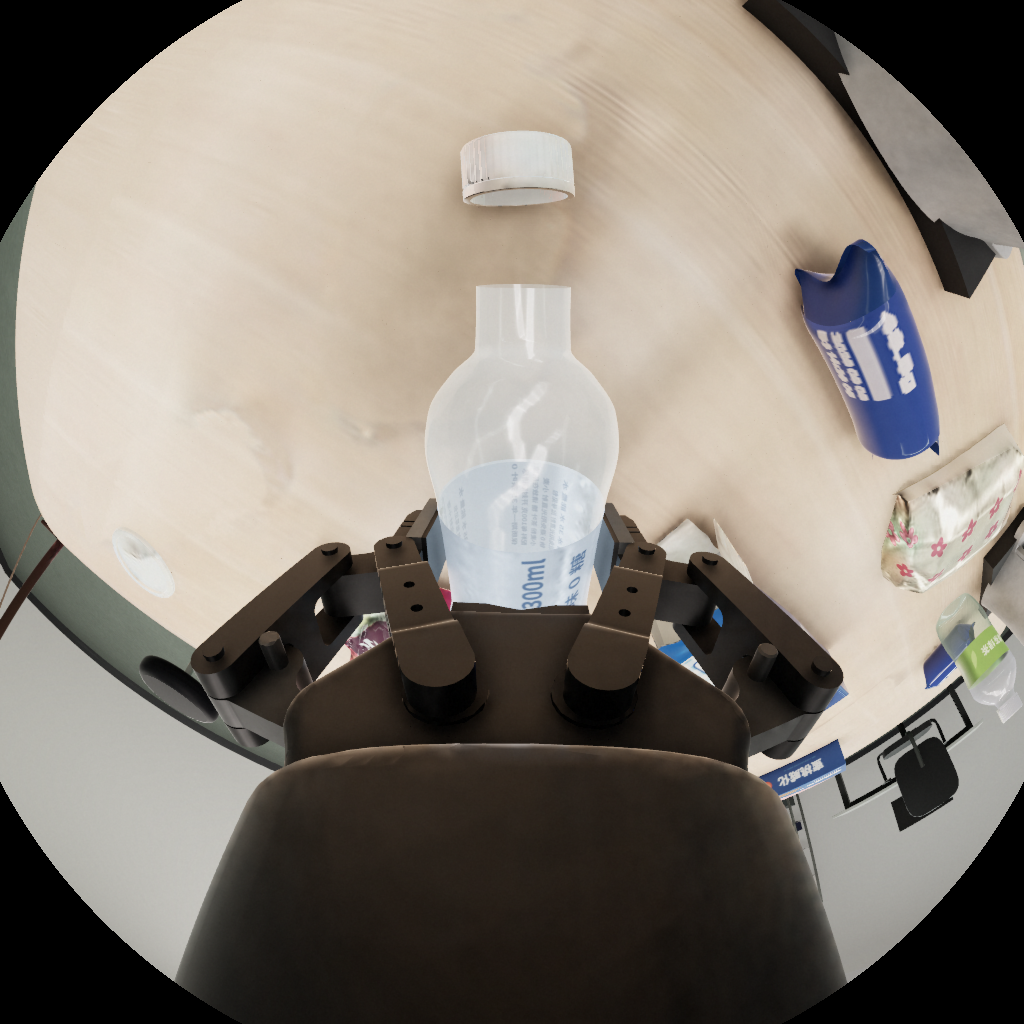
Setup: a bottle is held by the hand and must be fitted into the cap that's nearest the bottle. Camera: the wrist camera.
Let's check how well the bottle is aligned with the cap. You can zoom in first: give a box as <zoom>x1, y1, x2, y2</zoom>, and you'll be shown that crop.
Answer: <zoom>250, 90, 740, 580</zoom>
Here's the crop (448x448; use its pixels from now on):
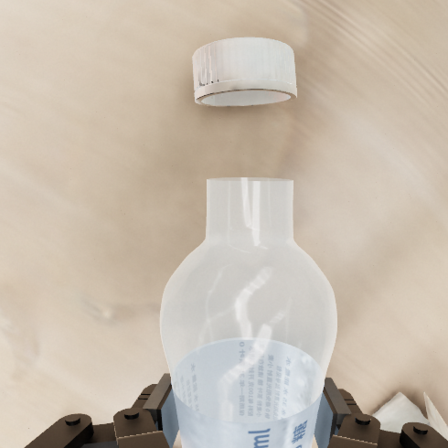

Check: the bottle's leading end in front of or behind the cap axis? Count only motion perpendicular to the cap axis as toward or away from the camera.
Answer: in front

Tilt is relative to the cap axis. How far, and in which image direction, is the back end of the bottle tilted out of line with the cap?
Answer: 3° to the left

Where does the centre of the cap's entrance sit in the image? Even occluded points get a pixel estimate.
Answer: (246, 98)

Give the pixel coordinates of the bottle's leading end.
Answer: (249, 178)

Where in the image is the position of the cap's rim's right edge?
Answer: (290, 97)

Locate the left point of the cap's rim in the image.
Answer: (201, 101)

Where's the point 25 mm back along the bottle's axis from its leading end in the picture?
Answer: (249, 257)

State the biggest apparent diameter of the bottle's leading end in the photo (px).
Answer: 86

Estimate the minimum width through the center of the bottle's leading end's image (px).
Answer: 3

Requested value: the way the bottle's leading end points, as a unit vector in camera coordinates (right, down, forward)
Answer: [0.00, -0.82, -0.57]

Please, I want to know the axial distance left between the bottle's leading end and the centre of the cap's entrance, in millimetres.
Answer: 27

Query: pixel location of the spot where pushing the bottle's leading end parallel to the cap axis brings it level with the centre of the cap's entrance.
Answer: (244, 93)

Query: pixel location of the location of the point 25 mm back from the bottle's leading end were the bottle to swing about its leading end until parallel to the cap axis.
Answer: (254, 257)

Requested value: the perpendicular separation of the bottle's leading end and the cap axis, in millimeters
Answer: 9
